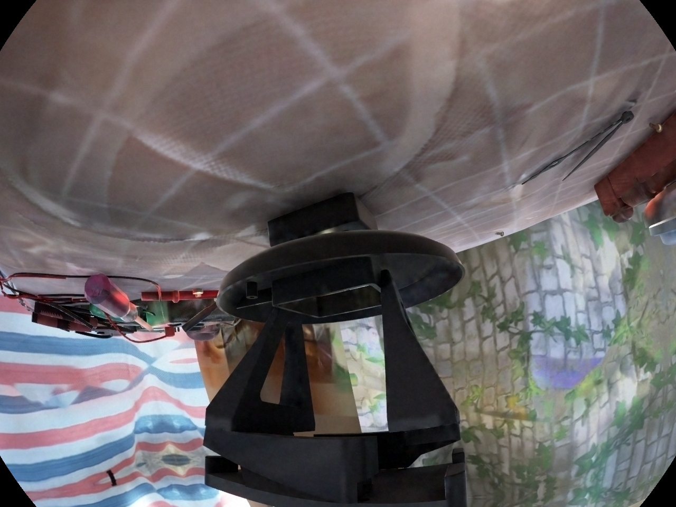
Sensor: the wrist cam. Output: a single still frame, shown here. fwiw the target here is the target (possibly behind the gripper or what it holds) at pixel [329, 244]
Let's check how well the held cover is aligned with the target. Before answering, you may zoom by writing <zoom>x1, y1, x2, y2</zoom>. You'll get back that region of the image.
<zoom>240, 90, 580, 430</zoom>
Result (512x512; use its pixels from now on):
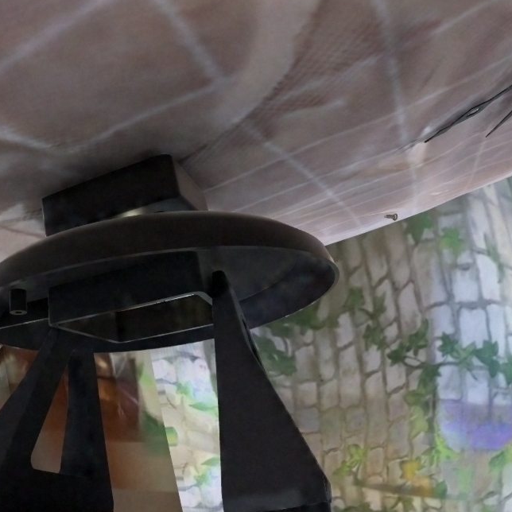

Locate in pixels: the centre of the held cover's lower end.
[144, 286]

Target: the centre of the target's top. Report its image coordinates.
[135, 232]

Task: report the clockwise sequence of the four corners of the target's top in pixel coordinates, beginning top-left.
[40, 238], [178, 193], [215, 227], [107, 257]

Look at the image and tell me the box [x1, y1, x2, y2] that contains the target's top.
[40, 193, 215, 257]

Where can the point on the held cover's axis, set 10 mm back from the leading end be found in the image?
[147, 313]

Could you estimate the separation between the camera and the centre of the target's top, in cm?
13.9 cm

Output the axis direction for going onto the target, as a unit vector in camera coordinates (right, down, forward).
[-0.19, -0.95, 0.23]

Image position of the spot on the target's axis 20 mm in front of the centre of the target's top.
[146, 289]

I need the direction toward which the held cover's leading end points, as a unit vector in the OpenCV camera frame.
[-0.12, -0.91, 0.39]

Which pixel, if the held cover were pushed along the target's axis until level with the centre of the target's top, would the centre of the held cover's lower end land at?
[135, 242]

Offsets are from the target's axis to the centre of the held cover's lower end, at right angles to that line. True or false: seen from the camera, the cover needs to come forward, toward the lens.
True

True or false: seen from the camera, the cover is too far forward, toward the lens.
False

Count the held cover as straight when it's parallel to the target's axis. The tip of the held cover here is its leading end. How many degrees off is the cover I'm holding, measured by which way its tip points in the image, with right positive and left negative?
4°

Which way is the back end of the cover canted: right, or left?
It's canted left.

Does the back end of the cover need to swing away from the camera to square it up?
Yes

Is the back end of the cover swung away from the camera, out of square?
No
